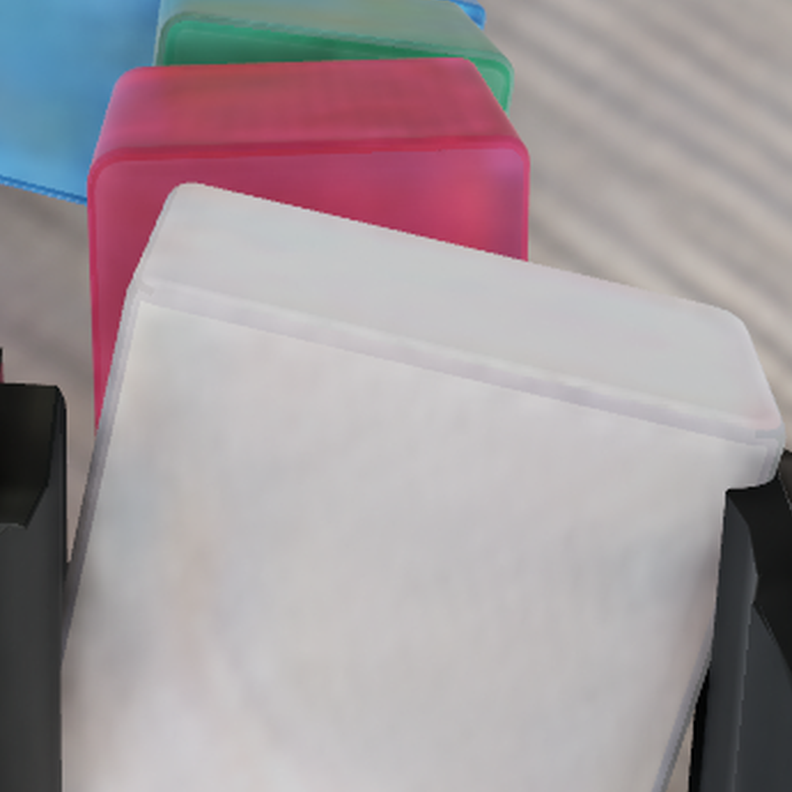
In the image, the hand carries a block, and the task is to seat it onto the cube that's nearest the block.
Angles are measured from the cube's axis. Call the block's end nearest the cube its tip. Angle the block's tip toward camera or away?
away
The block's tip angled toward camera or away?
toward
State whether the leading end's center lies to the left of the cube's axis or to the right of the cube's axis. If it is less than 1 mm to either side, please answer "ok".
right
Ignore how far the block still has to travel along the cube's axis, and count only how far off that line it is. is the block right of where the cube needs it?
yes
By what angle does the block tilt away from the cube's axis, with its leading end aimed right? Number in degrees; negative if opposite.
8
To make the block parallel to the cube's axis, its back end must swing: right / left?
right
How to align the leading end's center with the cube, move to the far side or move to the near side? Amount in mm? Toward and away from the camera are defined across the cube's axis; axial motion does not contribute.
far side, 1.5 mm
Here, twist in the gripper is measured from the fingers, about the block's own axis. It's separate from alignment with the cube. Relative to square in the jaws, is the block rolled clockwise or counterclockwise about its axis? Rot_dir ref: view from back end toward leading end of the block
clockwise
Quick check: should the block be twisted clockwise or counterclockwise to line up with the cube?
counterclockwise
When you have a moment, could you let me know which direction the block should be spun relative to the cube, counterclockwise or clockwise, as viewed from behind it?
Counterclockwise
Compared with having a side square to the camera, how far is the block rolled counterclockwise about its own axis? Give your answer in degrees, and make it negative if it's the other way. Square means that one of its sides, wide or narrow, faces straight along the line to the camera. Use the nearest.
-11
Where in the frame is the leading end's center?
(395, 485)
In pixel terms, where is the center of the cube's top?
(313, 363)
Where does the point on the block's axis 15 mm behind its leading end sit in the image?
(386, 637)
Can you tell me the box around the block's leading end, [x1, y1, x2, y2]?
[71, 171, 747, 769]
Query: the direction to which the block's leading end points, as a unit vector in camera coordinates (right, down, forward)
[0.04, -0.31, 0.95]
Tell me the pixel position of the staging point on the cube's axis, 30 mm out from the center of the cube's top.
(346, 558)
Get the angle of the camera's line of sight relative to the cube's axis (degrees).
20 deg
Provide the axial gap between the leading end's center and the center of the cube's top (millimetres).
25.7 mm
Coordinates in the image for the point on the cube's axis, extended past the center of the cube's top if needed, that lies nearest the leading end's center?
(340, 523)
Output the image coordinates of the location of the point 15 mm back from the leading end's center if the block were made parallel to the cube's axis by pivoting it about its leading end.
(428, 616)
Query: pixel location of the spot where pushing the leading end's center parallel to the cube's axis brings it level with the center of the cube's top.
(357, 332)
